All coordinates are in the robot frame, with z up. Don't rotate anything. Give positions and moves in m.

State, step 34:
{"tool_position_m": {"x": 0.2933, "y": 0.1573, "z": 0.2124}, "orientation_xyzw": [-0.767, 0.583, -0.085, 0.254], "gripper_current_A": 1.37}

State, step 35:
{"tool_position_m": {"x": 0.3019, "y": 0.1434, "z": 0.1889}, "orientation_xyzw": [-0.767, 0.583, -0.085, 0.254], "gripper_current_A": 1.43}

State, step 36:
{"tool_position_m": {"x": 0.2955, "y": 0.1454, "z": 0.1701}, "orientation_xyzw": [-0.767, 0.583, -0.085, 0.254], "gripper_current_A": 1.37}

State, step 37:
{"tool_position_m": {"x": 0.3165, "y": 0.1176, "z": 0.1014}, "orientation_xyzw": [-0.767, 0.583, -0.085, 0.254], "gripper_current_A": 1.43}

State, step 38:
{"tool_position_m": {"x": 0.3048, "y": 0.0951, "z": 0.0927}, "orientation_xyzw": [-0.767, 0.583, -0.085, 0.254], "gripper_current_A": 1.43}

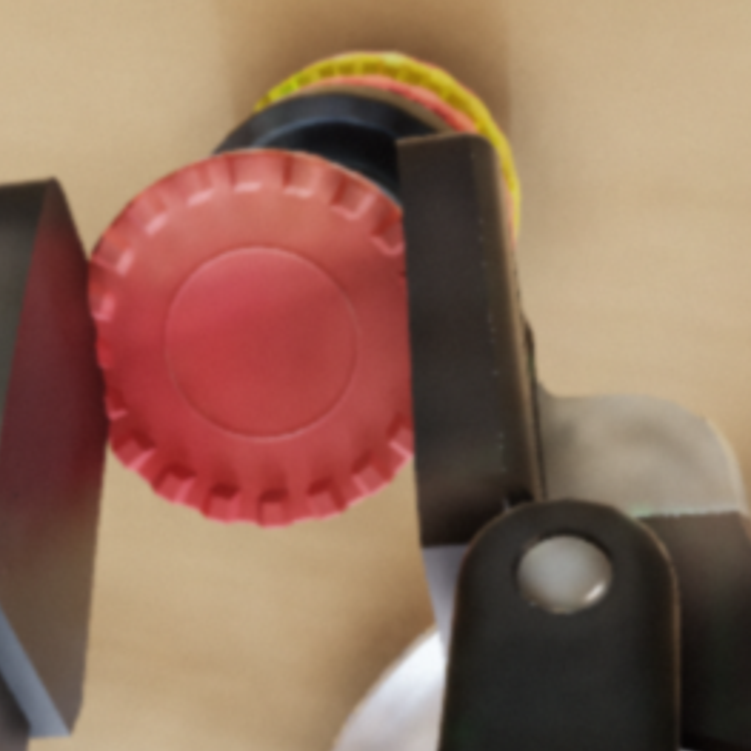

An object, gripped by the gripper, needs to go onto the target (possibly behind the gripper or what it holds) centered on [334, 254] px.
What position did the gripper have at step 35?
{"x": 0.3019, "y": 0.1434, "z": 0.1889}
